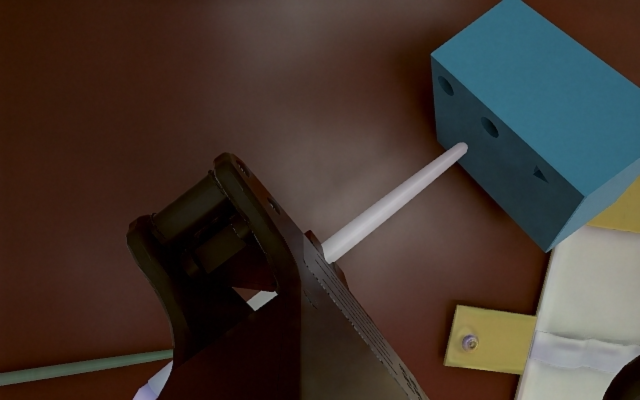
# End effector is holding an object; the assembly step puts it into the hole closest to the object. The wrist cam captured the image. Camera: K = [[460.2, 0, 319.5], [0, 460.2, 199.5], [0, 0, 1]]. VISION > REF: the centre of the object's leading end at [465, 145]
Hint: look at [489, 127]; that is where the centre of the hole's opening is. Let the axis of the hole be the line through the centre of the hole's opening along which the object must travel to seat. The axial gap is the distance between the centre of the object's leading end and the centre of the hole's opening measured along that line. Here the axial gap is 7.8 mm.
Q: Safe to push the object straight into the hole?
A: Not yet. Tilt the object's back end 5° away from the camera, pivoting on its leading end. Shift the object 0.8 cm towards the camera. Then guide it straight in.
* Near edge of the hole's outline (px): [493, 124]
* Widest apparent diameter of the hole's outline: 26 px
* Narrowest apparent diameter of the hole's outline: 10 px
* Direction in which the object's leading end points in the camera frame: [0.79, -0.61, 0.08]
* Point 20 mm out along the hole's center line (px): [442, 161]
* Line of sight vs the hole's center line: 69°
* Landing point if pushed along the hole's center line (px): [482, 132]
